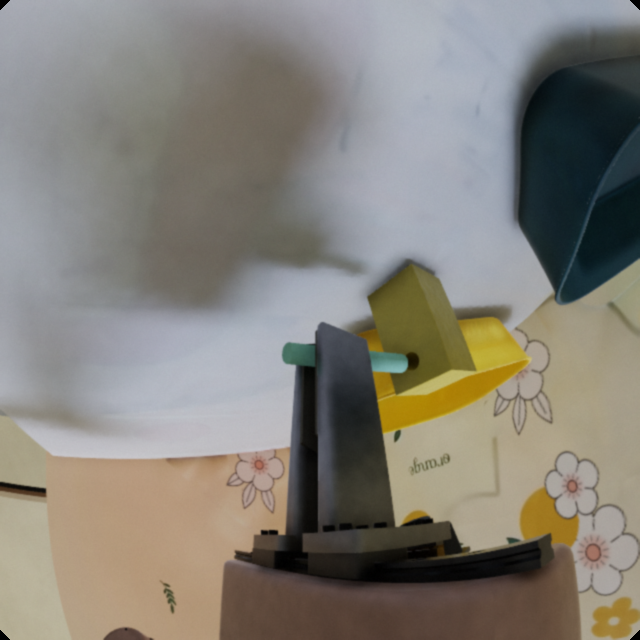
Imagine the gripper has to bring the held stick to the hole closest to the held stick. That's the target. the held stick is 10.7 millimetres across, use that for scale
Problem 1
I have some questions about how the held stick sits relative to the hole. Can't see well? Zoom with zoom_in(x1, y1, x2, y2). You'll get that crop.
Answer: zoom_in(340, 310, 440, 410)
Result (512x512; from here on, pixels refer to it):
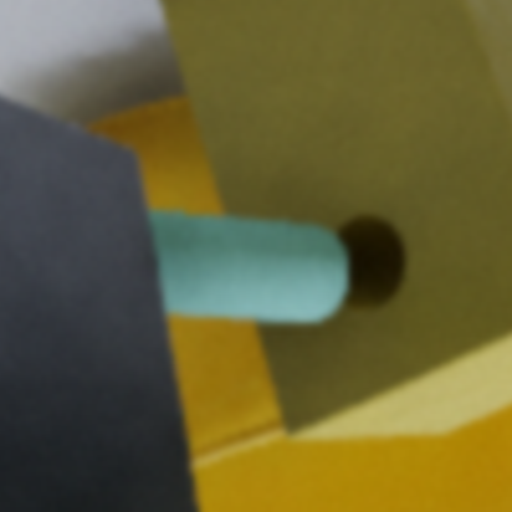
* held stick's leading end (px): (313, 274)
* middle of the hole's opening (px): (365, 263)
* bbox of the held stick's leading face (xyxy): [276, 225, 350, 322]
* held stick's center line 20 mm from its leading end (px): (187, 264)
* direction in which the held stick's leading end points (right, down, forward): [0.82, 0.15, 0.56]
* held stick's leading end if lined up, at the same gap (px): (300, 255)
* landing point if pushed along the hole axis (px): (377, 280)
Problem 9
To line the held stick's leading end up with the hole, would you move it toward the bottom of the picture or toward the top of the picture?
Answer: up
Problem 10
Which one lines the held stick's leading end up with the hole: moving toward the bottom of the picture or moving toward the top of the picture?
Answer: up
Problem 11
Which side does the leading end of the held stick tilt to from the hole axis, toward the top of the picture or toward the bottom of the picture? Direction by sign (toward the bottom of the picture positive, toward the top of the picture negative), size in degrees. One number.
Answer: -1
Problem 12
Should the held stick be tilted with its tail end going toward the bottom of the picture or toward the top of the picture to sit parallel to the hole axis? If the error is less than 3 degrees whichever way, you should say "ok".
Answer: ok
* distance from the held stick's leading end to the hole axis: 2.8 mm
